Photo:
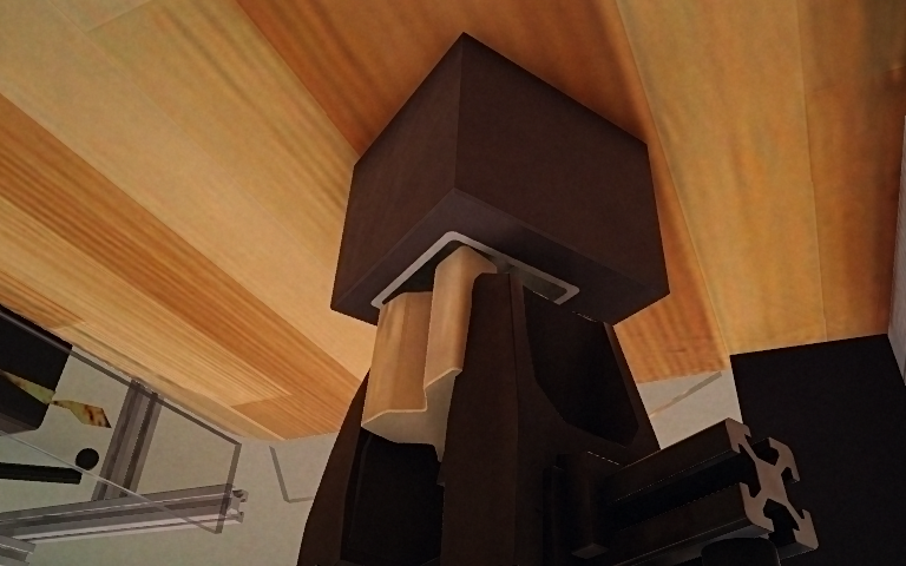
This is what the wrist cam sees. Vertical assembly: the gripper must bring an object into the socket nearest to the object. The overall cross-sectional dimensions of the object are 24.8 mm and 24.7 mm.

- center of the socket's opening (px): (471, 297)
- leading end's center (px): (470, 309)
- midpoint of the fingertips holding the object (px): (469, 346)
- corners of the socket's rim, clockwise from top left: (378, 303), (453, 238), (570, 290), (486, 345)
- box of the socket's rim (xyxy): [378, 238, 570, 345]
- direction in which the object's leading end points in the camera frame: [0.06, -0.75, 0.66]
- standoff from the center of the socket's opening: 2.8 mm
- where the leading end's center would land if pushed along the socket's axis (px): (470, 296)

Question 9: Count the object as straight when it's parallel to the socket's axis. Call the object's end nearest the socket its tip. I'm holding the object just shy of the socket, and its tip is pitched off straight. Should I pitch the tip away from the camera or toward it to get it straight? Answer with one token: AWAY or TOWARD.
TOWARD

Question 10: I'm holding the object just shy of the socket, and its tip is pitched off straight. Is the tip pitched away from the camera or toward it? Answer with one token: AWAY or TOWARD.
AWAY

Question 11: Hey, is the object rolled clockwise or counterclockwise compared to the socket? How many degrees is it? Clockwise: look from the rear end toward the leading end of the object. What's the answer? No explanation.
6° clockwise

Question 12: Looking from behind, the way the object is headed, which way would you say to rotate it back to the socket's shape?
Counterclockwise.

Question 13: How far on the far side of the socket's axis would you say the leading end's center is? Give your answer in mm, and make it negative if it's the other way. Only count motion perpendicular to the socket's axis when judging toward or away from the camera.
-0.4

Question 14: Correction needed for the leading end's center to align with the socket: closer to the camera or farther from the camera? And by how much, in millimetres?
0.4 mm farther
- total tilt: 7°
